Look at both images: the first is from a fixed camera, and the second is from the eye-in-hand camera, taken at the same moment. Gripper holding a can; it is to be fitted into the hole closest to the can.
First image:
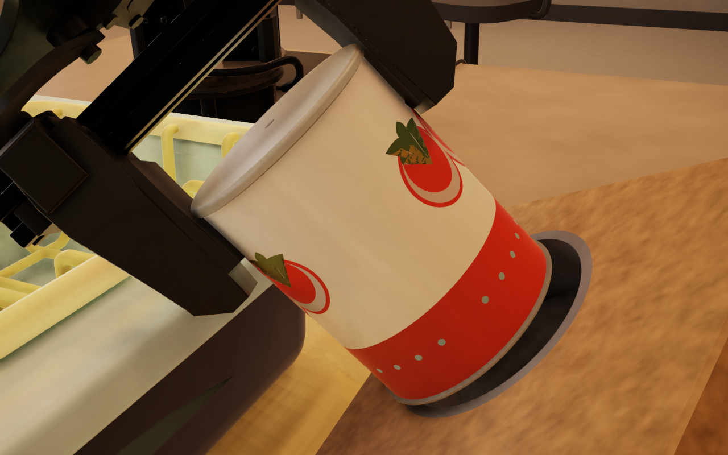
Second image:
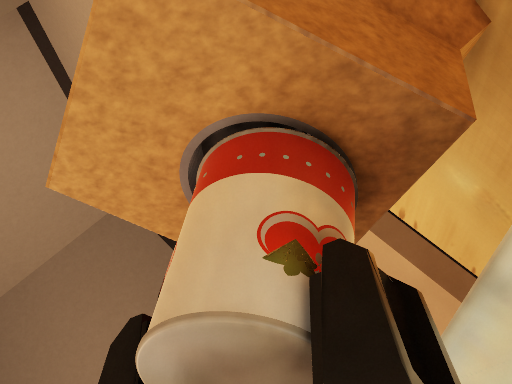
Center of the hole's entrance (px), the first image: (489, 318)
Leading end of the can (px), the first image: (465, 318)
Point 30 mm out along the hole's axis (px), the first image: (398, 225)
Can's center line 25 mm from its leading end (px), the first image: (387, 241)
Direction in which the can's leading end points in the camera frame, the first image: [0.68, 0.67, 0.29]
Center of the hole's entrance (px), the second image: (266, 187)
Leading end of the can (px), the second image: (275, 192)
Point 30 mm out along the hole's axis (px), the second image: (250, 266)
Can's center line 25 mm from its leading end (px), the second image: (264, 259)
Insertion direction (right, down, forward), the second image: [0.15, -0.68, 0.72]
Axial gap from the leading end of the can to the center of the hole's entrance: 4.0 mm
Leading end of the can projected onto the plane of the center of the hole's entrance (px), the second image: (277, 183)
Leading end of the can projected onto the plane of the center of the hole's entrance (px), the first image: (476, 330)

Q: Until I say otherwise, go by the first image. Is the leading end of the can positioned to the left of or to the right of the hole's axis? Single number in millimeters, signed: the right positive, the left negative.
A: -3.7

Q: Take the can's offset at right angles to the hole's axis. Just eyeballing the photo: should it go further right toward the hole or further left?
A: It should go further right.

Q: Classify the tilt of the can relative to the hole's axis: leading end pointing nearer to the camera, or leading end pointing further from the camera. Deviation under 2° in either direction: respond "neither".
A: neither

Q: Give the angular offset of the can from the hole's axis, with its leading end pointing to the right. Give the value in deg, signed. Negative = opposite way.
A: 1

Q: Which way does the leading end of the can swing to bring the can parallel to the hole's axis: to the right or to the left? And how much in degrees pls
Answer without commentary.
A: 1° left

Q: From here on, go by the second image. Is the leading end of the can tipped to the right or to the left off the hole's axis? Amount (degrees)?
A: 1° left

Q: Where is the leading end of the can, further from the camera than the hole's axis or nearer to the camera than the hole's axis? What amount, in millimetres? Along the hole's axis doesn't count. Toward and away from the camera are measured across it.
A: 2.4 mm nearer

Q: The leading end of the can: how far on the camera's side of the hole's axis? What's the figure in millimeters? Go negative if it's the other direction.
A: 2.4
